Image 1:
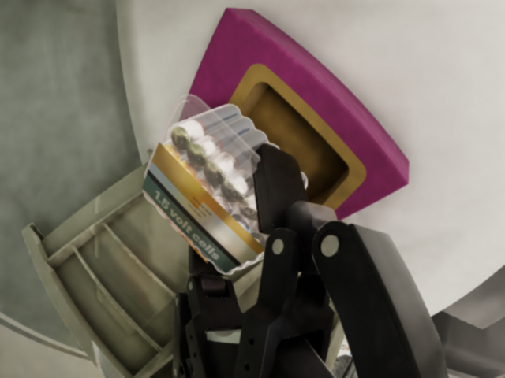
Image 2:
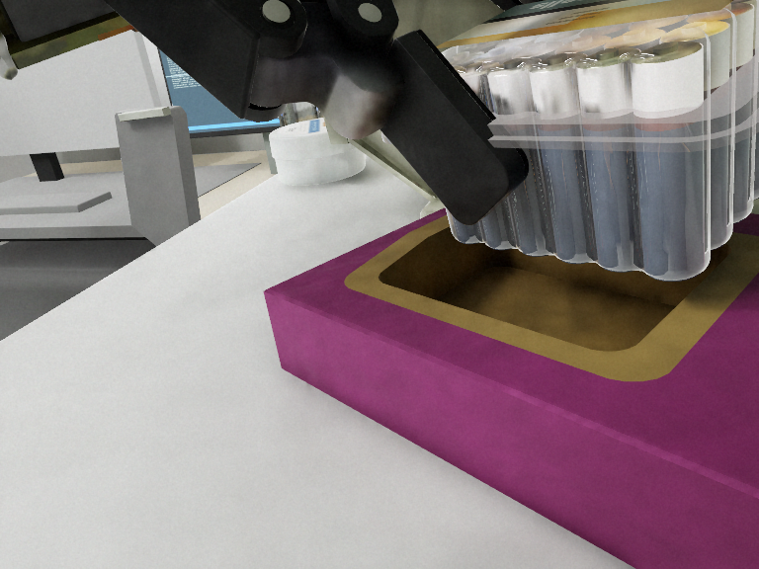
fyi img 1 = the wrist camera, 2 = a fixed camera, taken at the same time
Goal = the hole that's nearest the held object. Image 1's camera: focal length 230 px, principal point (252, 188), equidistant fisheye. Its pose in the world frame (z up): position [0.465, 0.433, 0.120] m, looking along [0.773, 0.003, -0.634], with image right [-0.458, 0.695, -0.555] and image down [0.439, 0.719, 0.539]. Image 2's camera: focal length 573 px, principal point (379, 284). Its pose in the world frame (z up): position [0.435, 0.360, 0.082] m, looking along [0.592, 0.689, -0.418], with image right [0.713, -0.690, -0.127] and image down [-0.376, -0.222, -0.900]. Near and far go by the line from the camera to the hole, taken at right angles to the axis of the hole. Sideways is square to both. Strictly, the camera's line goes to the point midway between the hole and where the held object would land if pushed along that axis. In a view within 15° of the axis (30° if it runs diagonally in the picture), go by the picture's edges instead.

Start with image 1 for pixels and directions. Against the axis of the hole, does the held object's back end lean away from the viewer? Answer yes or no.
no
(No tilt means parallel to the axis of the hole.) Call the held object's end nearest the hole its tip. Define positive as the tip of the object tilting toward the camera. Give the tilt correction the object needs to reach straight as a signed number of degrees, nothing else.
11
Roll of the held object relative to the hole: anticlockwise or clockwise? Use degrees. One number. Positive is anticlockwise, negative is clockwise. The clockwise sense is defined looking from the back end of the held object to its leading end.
-1
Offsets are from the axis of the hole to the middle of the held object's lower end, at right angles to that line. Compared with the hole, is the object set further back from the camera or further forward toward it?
Further back
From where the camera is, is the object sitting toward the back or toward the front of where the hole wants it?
back
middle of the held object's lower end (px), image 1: (245, 172)
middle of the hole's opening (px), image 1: (278, 159)
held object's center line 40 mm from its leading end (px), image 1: (204, 211)
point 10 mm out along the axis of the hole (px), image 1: (269, 168)
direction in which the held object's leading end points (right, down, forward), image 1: [0.43, -0.48, 0.76]
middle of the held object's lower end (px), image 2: (599, 203)
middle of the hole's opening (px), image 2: (537, 259)
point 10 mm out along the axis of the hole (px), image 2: (537, 220)
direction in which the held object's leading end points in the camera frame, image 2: [0.28, 0.83, 0.49]
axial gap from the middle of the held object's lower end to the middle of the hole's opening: 1.1 cm
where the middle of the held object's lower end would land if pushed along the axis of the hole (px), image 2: (598, 244)
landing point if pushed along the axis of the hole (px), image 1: (255, 164)
